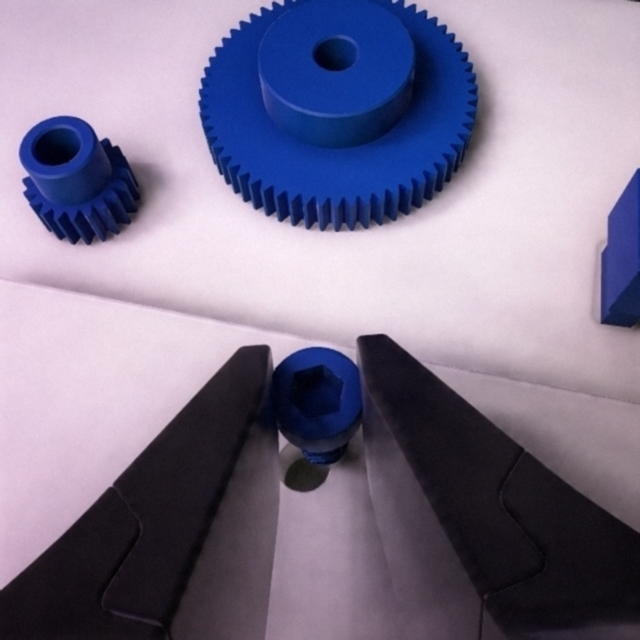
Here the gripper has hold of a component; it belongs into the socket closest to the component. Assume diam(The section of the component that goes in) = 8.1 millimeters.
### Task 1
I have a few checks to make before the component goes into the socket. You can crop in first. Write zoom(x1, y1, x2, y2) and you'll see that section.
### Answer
zoom(220, 380, 370, 530)
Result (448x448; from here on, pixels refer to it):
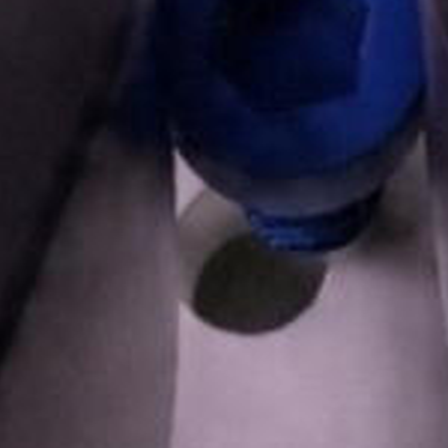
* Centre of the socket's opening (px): [250, 252]
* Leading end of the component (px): [310, 182]
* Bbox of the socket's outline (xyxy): [171, 174, 328, 333]
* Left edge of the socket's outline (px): [170, 253]
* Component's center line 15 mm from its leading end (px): [299, 113]
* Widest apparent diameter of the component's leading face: 146 px
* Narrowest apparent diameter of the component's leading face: 142 px
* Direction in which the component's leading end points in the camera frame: [0.04, 0.39, 0.92]
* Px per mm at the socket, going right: 17.6

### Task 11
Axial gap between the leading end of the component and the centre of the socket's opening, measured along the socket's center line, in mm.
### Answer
Unclear when looking along the axis: about 0 to 10 mm. A side view would help.
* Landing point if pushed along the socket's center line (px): [312, 197]

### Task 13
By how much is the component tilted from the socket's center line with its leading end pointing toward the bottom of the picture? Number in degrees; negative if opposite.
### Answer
-1

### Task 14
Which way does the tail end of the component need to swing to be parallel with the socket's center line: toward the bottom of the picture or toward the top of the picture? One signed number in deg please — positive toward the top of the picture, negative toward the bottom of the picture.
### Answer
1

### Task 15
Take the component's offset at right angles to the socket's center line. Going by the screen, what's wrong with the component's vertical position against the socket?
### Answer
It's high
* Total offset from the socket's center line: 4.7 mm
